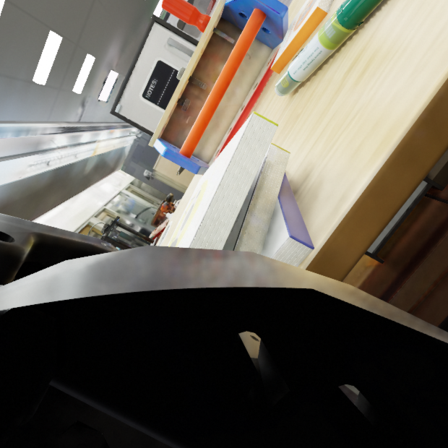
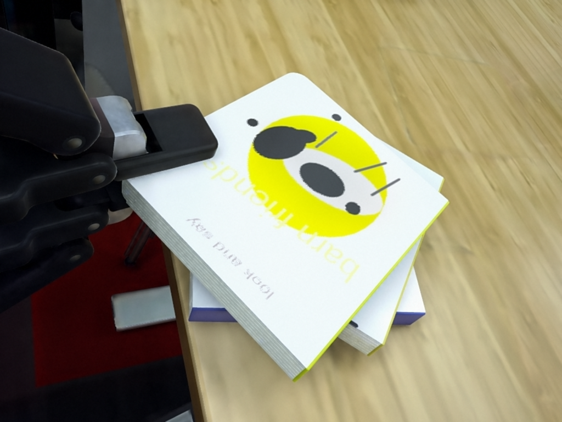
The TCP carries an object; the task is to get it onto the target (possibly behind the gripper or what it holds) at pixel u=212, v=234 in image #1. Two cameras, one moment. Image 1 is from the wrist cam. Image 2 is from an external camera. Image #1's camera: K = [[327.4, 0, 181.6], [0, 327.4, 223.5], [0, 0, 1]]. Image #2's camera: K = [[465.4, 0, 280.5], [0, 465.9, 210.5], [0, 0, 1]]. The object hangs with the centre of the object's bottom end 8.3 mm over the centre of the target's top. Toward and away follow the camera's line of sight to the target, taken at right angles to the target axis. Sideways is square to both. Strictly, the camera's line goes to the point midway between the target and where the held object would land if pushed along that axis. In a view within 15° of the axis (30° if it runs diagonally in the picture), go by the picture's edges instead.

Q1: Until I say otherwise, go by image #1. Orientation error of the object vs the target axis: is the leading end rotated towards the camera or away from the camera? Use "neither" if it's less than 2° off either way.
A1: neither

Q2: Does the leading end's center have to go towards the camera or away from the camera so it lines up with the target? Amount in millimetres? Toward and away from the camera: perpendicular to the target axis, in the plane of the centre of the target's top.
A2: Away, 26.9 mm

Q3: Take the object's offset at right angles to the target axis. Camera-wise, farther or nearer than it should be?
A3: Nearer

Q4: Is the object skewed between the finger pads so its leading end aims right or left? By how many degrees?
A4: Right, 87°

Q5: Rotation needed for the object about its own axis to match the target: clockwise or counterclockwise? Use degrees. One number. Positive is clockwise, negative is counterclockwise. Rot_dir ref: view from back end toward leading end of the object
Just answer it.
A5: -14

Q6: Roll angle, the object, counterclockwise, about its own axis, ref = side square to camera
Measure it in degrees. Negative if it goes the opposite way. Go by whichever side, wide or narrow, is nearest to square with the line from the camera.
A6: 15
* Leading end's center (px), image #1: (210, 229)
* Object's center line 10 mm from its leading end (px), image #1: (195, 221)
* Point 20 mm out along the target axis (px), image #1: (185, 220)
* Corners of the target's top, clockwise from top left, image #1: (271, 140), (224, 279), (165, 310), (206, 210)
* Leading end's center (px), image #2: (289, 207)
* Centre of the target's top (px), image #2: (330, 194)
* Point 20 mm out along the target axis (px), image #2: (348, 166)
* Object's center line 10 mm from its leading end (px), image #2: (297, 192)
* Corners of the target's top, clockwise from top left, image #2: (290, 84), (446, 178), (385, 347), (176, 217)
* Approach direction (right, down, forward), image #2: [-0.29, 0.54, 0.79]
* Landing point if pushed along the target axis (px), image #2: (283, 218)
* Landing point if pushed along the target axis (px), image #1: (223, 236)

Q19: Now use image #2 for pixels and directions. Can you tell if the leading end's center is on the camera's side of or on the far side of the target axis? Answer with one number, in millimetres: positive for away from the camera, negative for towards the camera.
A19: -24.4

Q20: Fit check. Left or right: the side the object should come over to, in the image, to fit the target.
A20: Right

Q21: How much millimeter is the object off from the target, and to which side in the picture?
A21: 11.5 mm to the left
